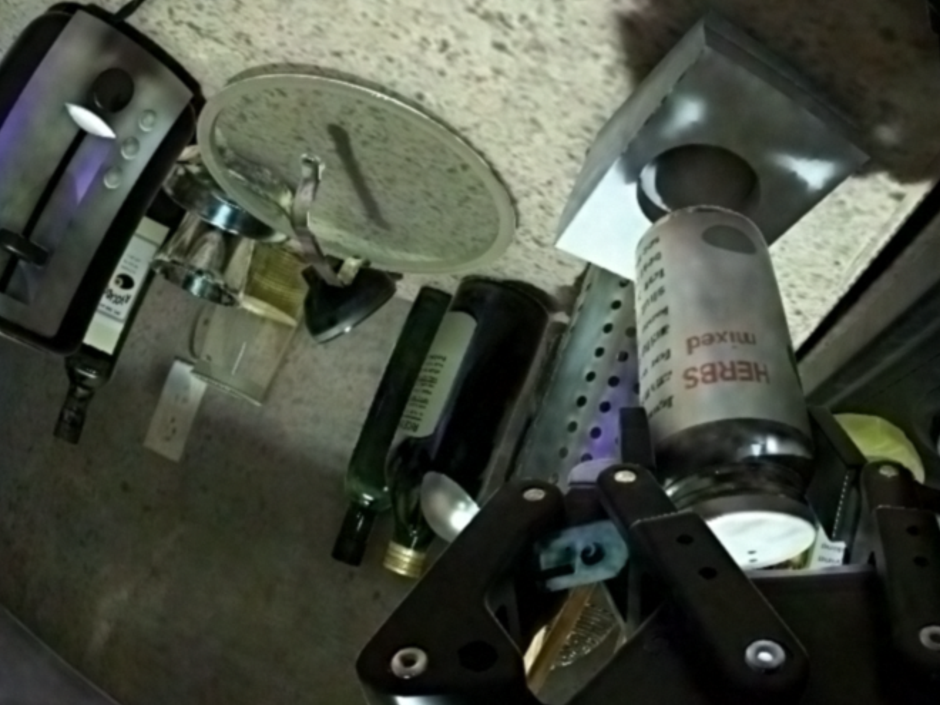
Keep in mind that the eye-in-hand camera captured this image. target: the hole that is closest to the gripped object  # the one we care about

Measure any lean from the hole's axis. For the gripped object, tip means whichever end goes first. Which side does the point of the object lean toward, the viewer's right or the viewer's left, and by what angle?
The viewer's left, 5.2°

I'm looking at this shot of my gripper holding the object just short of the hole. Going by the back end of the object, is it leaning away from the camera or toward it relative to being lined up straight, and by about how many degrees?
Toward the camera, 1.6°

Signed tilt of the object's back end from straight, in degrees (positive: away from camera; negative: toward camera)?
-1.6°

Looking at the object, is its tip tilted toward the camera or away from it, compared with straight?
away
